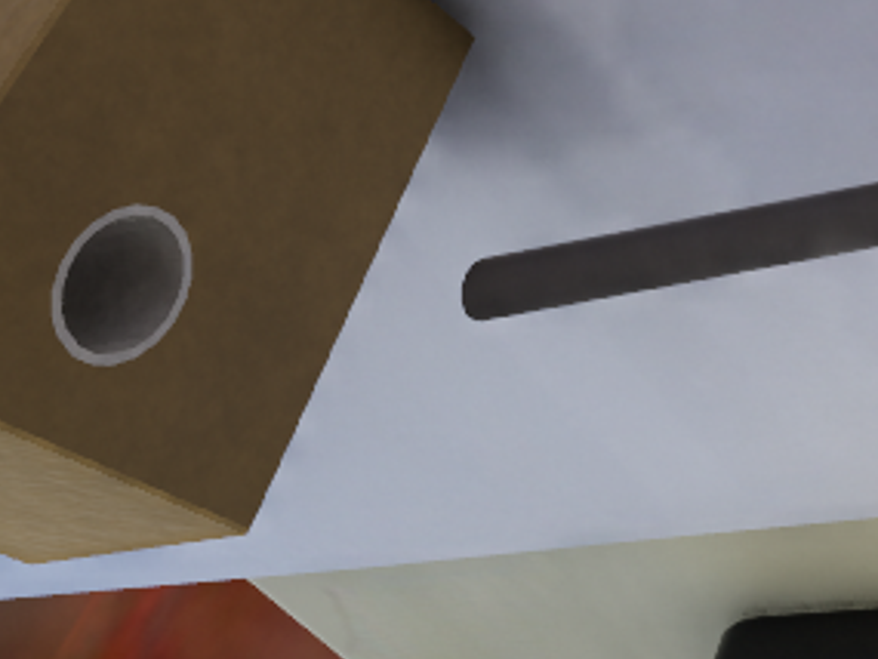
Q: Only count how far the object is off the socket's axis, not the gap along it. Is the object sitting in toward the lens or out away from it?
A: out
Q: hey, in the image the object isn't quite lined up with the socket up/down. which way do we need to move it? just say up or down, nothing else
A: up
